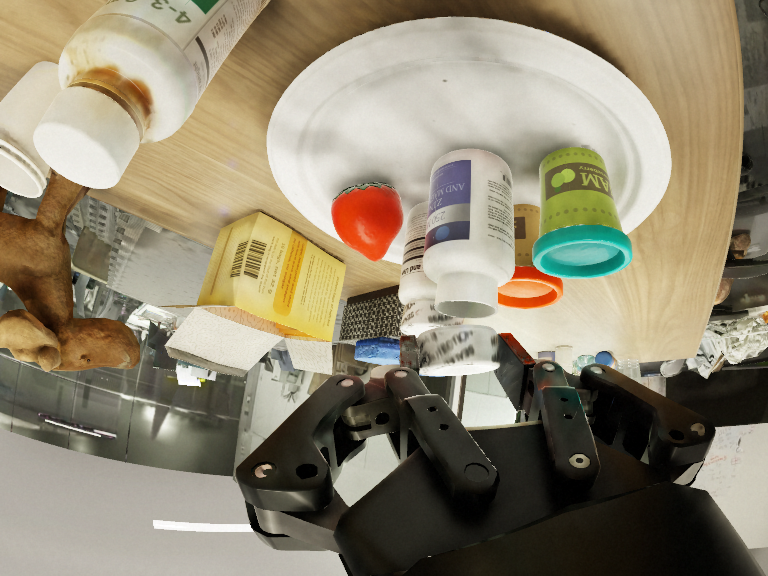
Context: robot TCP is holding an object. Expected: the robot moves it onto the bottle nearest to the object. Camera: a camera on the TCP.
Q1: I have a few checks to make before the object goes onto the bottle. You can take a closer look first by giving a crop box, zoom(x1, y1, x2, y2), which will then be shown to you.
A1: zoom(370, 260, 500, 390)
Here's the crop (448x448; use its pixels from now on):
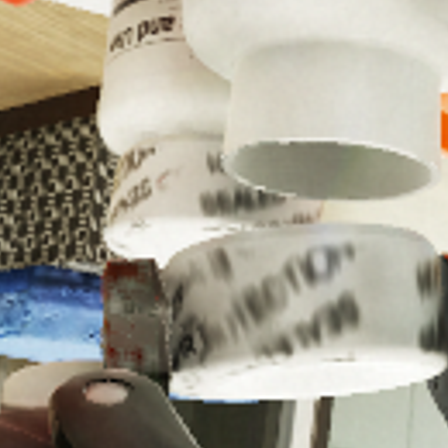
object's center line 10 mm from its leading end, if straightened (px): (292, 327)
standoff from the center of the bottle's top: 12 mm
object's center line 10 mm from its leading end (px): (303, 327)
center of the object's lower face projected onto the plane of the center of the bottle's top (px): (305, 175)
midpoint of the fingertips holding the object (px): (294, 313)
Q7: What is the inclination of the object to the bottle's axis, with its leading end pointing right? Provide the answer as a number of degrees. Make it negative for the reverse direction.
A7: -9
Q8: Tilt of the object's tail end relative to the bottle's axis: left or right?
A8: right
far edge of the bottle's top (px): (327, 202)
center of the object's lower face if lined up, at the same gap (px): (324, 254)
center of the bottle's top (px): (330, 173)
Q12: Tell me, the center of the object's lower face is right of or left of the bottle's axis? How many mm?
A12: 3 mm left
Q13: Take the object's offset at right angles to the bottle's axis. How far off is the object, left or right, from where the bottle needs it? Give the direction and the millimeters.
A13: 3 mm left
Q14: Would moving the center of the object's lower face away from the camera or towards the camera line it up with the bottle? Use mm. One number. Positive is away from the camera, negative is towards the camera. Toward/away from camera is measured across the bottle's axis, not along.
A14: -2
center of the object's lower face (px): (298, 255)
